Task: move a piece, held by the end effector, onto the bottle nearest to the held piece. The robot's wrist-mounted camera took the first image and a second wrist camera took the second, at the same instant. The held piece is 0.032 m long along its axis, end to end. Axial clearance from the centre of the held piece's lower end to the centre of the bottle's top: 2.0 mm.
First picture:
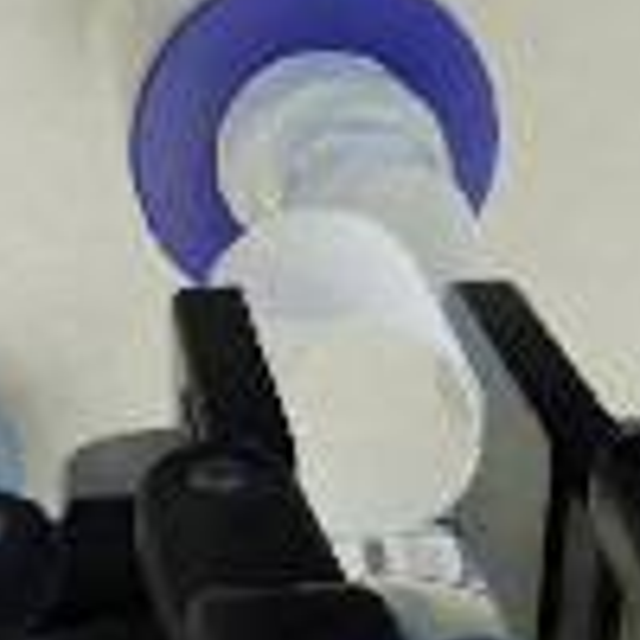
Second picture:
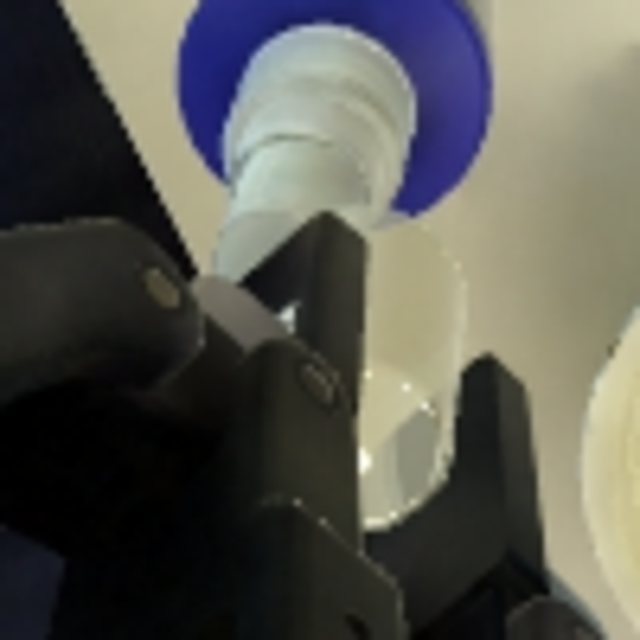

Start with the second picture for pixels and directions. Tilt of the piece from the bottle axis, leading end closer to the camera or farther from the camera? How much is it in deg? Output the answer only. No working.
4° farther
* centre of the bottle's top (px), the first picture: [397, 242]
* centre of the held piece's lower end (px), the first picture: [312, 315]
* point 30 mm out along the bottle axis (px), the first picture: [467, 325]
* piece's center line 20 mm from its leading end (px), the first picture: [347, 389]
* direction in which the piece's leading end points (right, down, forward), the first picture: [-0.02, -0.35, 0.94]
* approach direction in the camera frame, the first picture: [0.00, -0.28, 0.96]
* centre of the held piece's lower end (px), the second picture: [368, 294]
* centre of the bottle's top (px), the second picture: [277, 270]
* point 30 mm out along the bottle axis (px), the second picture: [234, 420]
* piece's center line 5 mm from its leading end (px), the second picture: [366, 315]
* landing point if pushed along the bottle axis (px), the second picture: [370, 285]
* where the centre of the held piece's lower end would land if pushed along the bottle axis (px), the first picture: [309, 310]
